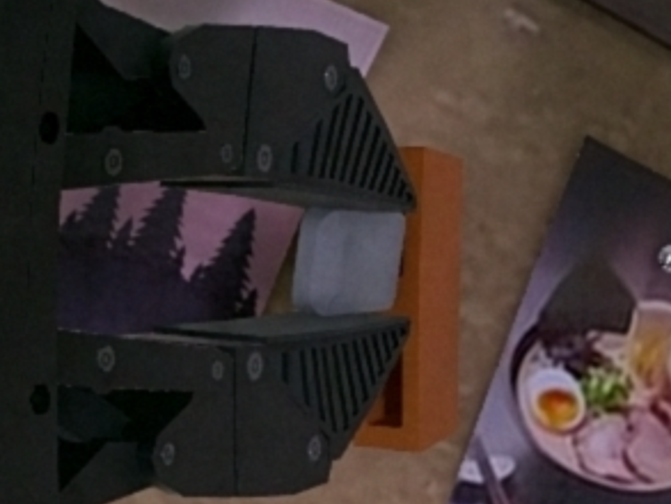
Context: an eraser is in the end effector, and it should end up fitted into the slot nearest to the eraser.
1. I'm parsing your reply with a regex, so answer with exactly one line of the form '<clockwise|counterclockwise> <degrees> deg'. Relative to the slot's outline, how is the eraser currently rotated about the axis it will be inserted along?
clockwise 7.8 deg
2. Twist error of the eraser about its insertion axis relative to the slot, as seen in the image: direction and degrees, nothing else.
clockwise 7.8°
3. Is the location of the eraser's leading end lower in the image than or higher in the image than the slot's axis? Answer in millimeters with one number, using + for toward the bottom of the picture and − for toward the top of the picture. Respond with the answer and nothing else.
9
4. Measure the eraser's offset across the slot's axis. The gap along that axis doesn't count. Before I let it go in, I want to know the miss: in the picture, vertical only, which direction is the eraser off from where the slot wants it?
Down
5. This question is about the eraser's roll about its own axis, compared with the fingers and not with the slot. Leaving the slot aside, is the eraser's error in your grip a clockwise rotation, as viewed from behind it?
Yes
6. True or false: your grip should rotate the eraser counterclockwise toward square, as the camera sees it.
True
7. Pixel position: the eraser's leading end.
x=385, y=258
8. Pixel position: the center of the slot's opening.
x=385, y=225
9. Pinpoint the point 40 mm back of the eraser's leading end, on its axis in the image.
x=317, y=261
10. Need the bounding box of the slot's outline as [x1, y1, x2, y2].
[365, 173, 406, 277]
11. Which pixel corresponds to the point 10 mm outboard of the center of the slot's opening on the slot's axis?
x=370, y=224
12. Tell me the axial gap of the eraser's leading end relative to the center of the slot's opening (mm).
0 mm
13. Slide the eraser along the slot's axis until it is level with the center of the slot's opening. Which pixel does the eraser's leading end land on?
x=385, y=258
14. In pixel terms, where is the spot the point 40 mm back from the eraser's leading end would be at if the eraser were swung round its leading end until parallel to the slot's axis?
x=315, y=259
